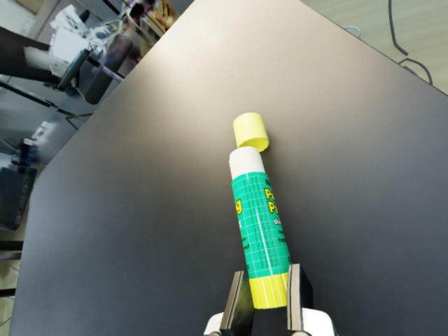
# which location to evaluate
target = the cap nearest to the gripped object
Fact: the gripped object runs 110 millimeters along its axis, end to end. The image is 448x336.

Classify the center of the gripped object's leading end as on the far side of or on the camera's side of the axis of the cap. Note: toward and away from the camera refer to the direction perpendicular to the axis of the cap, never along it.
Camera's side
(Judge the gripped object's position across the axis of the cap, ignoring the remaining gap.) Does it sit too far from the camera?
No.
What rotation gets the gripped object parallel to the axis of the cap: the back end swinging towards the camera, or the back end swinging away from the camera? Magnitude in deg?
Away, 1°
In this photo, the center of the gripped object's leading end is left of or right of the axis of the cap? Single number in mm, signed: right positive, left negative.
-10.1
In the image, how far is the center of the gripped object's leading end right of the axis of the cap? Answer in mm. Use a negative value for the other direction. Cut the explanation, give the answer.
-10.1
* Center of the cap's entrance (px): (253, 146)
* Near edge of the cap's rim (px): (252, 138)
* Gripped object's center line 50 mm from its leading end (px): (256, 210)
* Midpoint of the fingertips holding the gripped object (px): (271, 277)
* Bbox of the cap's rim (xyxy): [239, 138, 267, 154]
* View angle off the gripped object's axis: 60°
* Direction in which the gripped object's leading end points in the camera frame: [-0.15, -0.87, 0.46]
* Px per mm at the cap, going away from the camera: 0.5
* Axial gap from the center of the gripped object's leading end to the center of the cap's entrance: 15.3 mm
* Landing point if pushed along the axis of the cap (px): (240, 139)
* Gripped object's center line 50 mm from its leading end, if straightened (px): (256, 211)
